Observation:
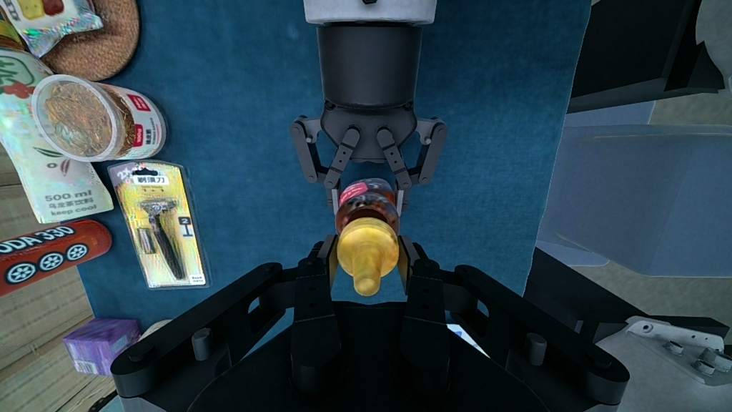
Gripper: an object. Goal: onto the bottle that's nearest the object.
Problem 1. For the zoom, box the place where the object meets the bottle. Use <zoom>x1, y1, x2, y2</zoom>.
<zoom>320, 190, 440, 310</zoom>
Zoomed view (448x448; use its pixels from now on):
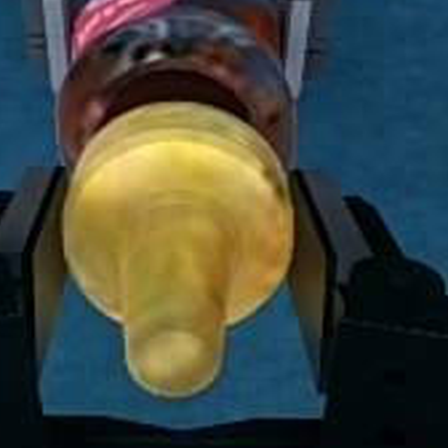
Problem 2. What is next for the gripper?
Tilt the object's rear end 2.7° closer to the camera, pivoting on its leading end. Then push it straight on.
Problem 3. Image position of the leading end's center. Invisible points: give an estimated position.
(178, 201)
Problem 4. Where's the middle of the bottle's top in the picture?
(175, 162)
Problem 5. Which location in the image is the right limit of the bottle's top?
(261, 163)
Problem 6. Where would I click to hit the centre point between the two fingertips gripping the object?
(177, 228)
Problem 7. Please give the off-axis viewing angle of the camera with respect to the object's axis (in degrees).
27.5°
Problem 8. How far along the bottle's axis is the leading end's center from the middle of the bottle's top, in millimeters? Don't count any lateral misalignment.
19.2 mm
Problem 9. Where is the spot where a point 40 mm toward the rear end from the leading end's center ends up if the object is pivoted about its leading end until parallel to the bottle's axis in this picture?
(178, 319)
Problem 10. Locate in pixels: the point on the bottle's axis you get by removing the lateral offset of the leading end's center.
(175, 201)
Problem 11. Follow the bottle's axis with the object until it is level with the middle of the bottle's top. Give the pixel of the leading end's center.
(178, 163)
